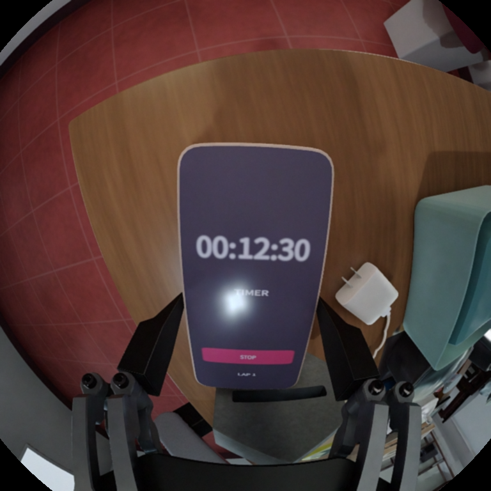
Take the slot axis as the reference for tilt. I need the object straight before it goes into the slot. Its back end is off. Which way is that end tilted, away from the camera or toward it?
Away from the camera.
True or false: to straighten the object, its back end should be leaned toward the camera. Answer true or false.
true
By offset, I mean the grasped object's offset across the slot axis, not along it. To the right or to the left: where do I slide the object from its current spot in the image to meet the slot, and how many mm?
To the right, 28 mm
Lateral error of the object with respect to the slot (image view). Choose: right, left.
Left
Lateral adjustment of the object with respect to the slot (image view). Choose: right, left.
Right
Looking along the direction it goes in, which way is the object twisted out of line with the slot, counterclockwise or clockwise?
It's twisted 3° clockwise out of line.
